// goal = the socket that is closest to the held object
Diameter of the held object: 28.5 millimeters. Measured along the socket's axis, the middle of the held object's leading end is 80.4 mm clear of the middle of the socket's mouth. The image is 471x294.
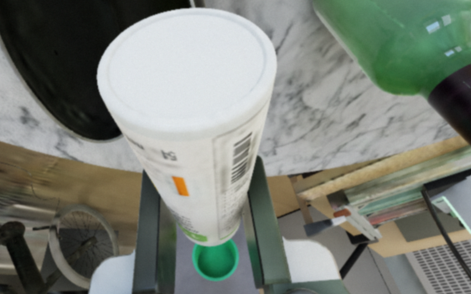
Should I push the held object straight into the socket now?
No. Tilt the held object's back end 5 deg toward the top of the picture, pivoting on its leading end. Then push it straight in.

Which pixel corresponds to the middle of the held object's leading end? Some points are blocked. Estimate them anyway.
(209, 213)

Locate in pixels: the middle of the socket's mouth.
(215, 255)

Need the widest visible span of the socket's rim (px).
44 px

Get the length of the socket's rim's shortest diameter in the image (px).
41 px

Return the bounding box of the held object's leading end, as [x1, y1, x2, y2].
[178, 185, 240, 246]

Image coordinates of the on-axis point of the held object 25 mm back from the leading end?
(206, 193)

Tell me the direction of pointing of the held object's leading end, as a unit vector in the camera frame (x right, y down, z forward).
[0.07, 0.49, 0.87]

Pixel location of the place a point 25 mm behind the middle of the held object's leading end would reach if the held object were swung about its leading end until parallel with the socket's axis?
(206, 187)

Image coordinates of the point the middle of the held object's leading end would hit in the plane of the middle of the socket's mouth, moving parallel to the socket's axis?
(214, 255)

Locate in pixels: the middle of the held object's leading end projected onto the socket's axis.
(210, 212)
